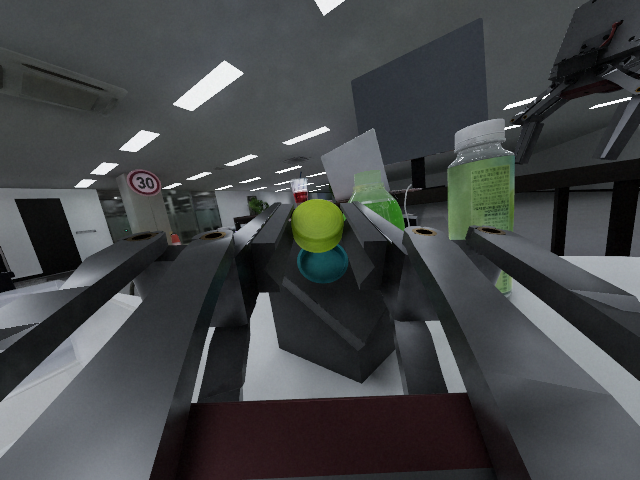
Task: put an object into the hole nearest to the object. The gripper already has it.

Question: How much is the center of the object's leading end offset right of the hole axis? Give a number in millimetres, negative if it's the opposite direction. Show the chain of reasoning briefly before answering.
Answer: Leading end at [317, 230], hole at [322, 259]
Gap along the axis ≈ 31.1 mm
Pushed straight in, it lands at [317, 257]
Its miss has a component of 5.0 px left
Scale that way ≈ 1.35 px/mm
Offset = 5.0 / 1.35 = 3.7 mm
Answer: -3.7
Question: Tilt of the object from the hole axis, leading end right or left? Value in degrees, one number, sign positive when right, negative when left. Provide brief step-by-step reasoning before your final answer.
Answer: Leading end at [317, 230]
10 mm back along its center line: [317, 221]
If it were straight, that would be at [317, 219]
The difference has a component of 0.1 px left
At about 1.75 px/mm, that's 0.1 / 1.75 = 0.1 mm
Its tail end leans asin(0.1 / 10) = 1° that way, so its leading end points right
Answer: 1
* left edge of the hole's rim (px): [299, 259]
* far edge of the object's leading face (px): [318, 210]
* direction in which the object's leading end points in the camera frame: [0.00, 0.50, 0.87]
